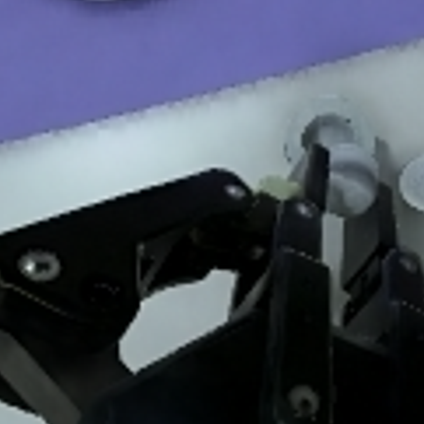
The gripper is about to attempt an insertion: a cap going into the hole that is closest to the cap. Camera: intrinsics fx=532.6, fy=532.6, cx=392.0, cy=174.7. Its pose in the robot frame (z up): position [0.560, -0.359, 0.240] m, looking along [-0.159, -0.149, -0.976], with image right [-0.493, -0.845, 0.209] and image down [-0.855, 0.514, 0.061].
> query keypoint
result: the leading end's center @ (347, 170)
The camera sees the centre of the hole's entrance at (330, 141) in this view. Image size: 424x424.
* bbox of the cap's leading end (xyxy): [316, 143, 378, 196]
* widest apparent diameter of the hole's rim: 57 px
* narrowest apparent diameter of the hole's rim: 56 px
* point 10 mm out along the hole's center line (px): (333, 141)
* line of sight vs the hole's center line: 6 deg
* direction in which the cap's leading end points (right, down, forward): [-0.04, -0.53, 0.85]
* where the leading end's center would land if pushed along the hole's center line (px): (338, 166)
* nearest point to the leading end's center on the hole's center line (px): (338, 141)

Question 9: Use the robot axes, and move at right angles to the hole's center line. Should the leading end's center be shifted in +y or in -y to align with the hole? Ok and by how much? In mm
-y, 3 mm

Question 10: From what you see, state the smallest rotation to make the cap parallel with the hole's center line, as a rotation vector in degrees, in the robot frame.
[22, 20, 0]

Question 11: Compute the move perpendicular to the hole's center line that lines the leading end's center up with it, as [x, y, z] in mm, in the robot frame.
[10.0, -2.6, 0.0]

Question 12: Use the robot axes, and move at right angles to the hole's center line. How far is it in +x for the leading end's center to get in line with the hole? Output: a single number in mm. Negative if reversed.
10

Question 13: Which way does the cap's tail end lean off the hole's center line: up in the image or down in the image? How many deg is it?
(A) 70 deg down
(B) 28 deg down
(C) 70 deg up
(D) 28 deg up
B

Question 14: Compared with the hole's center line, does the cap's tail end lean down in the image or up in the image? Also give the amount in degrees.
down, 28 deg

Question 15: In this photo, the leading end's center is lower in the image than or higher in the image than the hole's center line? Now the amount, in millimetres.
lower, 10 mm

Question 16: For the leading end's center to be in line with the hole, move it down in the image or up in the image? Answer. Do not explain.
up

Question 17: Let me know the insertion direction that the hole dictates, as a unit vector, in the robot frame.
[0.00, 0.00, -1.00]
